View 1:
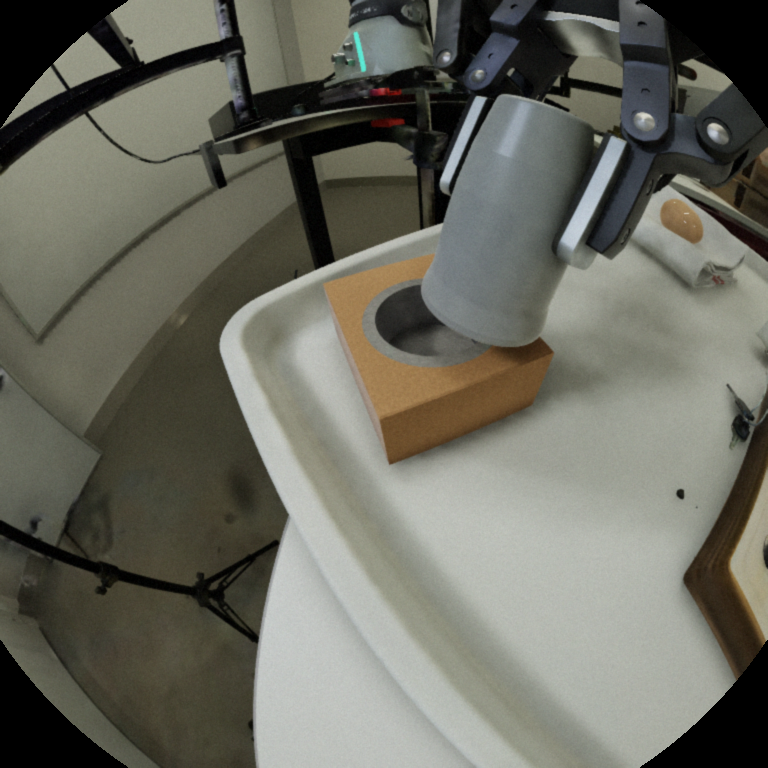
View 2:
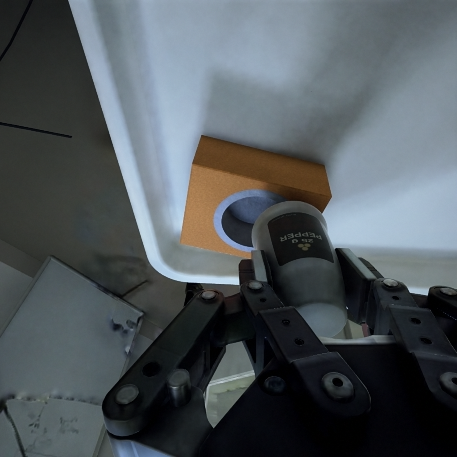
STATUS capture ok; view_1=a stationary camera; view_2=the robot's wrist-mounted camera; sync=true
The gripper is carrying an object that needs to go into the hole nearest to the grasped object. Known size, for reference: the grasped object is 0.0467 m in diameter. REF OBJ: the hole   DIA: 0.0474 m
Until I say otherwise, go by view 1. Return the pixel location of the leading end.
[483, 303]

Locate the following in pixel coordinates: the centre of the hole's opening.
[431, 315]

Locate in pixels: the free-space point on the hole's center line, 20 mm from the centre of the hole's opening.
[431, 274]

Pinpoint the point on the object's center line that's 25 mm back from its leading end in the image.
[505, 242]

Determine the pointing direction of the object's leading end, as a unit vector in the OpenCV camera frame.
[-0.10, 0.63, 0.77]

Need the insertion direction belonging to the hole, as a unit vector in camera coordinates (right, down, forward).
[0.10, 0.62, 0.78]

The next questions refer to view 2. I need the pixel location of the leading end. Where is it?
[288, 233]

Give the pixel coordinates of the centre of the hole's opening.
[255, 224]

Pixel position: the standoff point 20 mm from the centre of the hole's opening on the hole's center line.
[254, 245]

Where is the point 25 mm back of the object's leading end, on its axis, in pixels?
[295, 258]

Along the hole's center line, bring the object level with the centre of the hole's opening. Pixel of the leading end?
[287, 217]

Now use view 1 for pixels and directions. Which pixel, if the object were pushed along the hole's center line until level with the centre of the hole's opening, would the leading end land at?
[479, 334]

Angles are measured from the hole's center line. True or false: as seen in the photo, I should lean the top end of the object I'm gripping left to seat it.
True

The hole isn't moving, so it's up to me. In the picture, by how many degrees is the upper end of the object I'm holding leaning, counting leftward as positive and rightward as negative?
-11°

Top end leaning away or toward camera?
away

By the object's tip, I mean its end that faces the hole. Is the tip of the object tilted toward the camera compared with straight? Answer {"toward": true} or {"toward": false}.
{"toward": true}

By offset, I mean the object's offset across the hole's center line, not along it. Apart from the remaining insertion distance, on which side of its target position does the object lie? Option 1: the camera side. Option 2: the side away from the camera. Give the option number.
1

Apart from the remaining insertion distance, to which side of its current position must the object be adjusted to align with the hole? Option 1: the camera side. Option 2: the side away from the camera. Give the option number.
2

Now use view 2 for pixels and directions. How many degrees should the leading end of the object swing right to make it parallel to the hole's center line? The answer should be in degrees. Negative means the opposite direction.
6

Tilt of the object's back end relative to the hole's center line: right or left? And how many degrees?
right, 6°
